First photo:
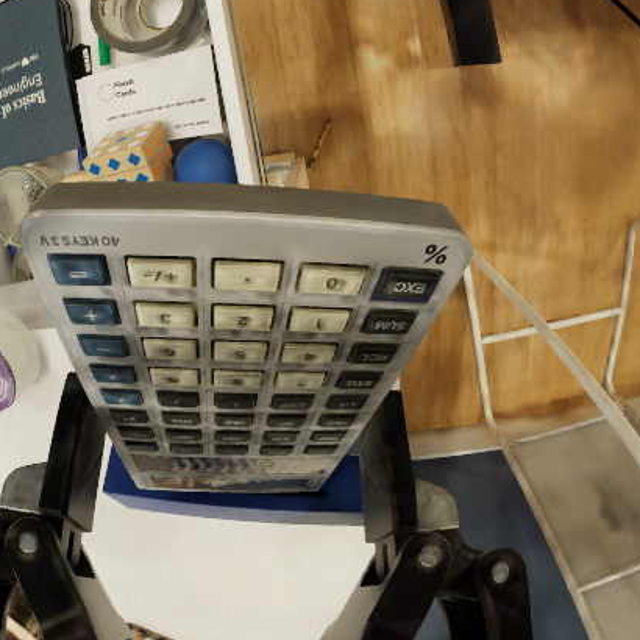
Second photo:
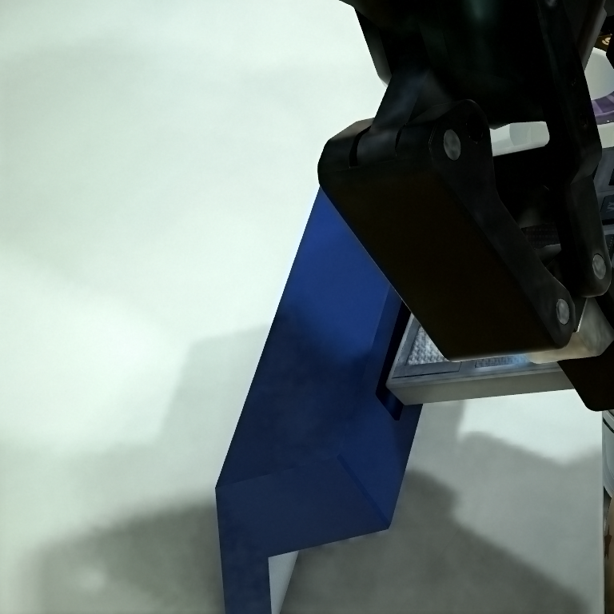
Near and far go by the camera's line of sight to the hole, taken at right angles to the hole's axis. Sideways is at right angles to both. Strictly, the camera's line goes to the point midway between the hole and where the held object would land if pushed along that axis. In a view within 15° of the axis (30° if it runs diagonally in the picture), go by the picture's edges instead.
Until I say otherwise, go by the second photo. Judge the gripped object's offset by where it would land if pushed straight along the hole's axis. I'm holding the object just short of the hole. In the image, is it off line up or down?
up
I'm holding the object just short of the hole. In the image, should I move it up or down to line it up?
down
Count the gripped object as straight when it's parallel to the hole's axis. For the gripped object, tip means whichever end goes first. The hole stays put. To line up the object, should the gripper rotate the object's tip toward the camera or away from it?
Rotate the tip 6.0° toward the camera.
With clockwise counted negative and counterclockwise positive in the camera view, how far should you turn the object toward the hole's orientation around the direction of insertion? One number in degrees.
-6.1°
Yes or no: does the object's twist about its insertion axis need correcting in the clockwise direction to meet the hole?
Yes
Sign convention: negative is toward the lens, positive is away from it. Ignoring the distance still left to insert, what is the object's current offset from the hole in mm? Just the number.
2.2
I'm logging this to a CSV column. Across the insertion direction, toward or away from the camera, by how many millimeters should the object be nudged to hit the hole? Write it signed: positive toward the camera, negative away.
2.2
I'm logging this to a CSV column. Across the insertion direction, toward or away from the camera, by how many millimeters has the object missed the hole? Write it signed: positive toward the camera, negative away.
-2.2
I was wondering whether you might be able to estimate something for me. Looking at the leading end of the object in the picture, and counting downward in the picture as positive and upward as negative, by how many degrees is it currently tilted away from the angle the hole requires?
-7.3°
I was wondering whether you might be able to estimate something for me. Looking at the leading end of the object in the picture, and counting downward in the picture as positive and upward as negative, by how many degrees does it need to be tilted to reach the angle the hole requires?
+7.3°
